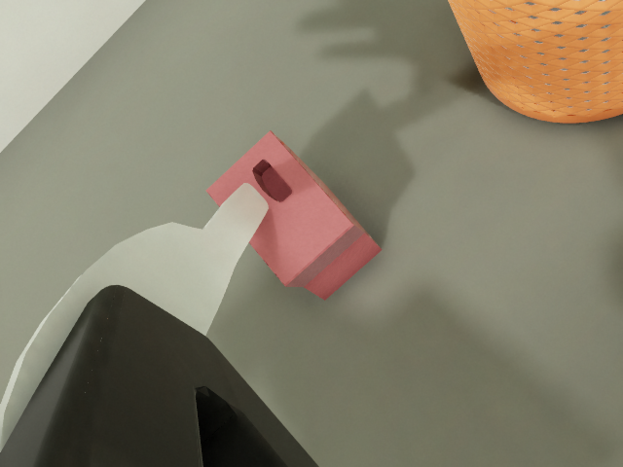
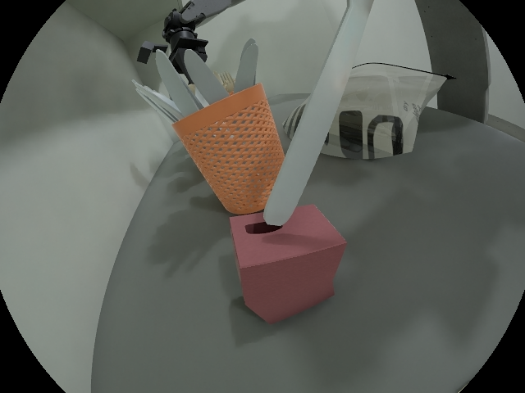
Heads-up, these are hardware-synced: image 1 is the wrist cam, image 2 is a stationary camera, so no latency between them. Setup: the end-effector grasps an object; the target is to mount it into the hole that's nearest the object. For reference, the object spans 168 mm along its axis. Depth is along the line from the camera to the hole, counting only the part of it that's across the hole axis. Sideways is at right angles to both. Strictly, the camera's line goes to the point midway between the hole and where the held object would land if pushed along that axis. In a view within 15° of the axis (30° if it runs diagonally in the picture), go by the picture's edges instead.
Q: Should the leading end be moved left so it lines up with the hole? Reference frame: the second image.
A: yes
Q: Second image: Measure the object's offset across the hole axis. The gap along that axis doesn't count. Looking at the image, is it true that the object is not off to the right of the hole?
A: No
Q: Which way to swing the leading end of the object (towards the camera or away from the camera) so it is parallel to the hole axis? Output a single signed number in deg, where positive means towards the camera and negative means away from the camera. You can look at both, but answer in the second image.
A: -5
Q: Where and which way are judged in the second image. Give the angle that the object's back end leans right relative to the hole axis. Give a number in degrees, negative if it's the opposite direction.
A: 20
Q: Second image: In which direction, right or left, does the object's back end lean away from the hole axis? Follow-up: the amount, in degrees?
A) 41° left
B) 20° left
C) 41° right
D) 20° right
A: D
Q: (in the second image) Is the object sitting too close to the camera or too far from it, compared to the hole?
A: Too close
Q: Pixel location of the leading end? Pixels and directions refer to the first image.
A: (256, 195)
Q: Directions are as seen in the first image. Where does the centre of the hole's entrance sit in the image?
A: (270, 182)
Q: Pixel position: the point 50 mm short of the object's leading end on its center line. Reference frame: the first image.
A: (239, 217)
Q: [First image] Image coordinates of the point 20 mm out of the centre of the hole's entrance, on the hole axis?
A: (252, 170)
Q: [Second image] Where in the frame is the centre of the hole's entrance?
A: (264, 227)
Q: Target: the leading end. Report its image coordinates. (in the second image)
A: (273, 223)
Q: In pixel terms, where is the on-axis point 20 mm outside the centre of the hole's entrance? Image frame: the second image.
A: (264, 185)
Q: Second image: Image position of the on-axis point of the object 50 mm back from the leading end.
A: (326, 97)
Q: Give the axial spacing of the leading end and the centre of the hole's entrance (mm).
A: 6.2 mm
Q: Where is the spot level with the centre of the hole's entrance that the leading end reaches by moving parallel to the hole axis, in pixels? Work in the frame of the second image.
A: (272, 235)
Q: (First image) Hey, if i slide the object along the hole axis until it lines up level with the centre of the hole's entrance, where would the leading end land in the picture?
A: (261, 198)
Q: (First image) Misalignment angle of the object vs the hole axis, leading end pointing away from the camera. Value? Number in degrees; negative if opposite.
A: 19
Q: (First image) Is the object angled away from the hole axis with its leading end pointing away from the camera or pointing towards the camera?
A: away
